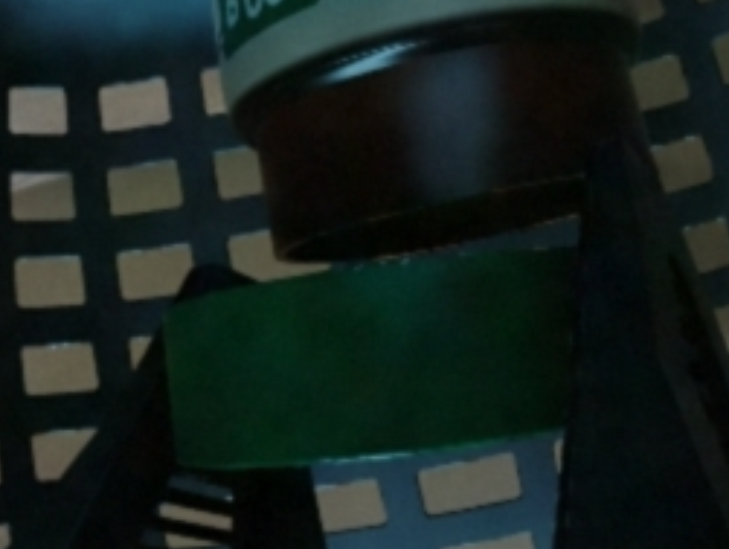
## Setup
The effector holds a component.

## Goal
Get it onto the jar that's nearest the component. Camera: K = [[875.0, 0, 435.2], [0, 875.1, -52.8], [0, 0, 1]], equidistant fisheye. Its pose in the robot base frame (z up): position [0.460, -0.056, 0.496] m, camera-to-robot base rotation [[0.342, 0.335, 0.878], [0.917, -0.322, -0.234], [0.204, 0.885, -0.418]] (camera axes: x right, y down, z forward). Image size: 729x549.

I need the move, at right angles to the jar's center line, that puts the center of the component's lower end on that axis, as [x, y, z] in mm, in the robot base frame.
[11.0, 8.2, 0.0]
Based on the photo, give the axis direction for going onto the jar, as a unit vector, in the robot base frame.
[0.00, 0.00, -1.00]
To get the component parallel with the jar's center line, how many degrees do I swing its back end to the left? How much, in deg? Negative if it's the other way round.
-4
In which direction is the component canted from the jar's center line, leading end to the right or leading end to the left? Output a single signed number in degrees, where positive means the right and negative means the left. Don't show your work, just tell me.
4
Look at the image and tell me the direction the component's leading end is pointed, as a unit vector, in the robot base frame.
[0.11, 0.03, -0.99]
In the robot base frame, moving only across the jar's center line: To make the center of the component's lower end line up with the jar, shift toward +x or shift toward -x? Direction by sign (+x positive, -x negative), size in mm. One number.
11
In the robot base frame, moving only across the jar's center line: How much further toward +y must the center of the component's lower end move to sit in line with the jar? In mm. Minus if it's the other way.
8
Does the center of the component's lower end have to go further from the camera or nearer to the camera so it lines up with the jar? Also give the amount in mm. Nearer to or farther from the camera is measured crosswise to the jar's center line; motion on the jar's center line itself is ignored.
Hard to tell from this view: somewhere between 3 mm further and 18 mm further. I'd look again from closer, or from another side.
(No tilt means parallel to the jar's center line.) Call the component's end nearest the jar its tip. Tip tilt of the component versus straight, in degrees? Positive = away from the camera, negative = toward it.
+6°
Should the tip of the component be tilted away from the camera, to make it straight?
No
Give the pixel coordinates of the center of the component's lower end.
(405,302)
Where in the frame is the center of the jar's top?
(468,224)
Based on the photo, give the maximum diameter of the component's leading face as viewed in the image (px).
482 px
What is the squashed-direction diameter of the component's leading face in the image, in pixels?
67 px
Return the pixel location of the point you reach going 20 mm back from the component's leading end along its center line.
(424,441)
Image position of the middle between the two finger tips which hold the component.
(405,233)
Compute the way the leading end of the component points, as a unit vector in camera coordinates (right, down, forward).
[-0.14, -0.85, 0.51]
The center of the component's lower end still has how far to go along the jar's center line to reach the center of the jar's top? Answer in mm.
10 mm
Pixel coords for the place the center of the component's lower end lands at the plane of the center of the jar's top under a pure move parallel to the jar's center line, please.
(391,234)
